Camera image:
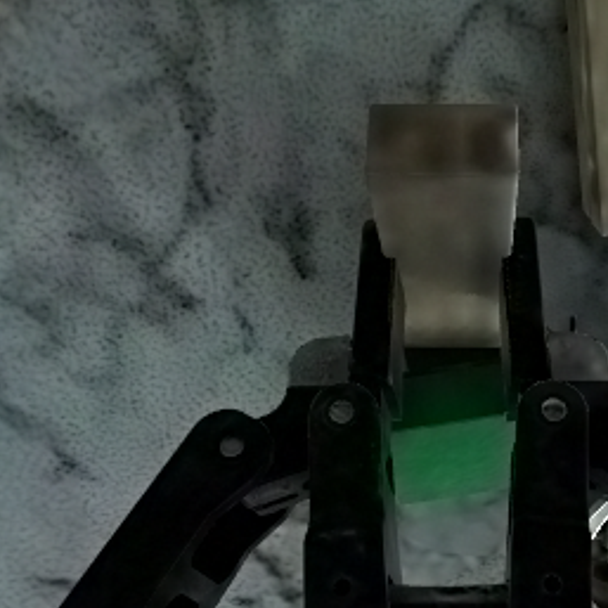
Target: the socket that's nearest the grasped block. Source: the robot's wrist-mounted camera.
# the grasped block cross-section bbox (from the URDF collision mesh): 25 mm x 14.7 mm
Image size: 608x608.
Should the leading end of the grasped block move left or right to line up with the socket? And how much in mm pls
left, 2.4 mm
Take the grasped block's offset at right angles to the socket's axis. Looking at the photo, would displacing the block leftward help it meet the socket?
Yes
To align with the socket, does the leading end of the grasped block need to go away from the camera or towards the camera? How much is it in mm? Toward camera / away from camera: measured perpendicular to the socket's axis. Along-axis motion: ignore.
towards, 2.6 mm
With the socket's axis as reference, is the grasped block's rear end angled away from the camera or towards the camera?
towards
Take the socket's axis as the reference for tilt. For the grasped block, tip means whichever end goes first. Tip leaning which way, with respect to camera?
Away from the camera.
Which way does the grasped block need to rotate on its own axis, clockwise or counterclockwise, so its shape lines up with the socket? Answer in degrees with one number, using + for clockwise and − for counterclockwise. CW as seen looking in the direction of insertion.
-8
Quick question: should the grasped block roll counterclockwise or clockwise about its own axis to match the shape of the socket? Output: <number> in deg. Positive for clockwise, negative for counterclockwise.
-8
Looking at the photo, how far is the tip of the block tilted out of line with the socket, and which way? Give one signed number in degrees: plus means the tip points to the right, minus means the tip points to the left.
-3°
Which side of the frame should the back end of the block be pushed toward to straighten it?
Left
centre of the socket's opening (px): (446, 335)
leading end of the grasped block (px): (453, 321)
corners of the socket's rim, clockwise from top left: (391, 316), (494, 299), (505, 356), (397, 373)
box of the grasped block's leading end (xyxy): [403, 295, 502, 348]
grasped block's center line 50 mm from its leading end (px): (447, 219)
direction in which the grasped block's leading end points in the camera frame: [0.02, 0.38, 0.93]
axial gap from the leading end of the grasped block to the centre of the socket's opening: 1.9 mm
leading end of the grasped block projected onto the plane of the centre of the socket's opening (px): (454, 325)
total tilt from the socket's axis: 9 degrees
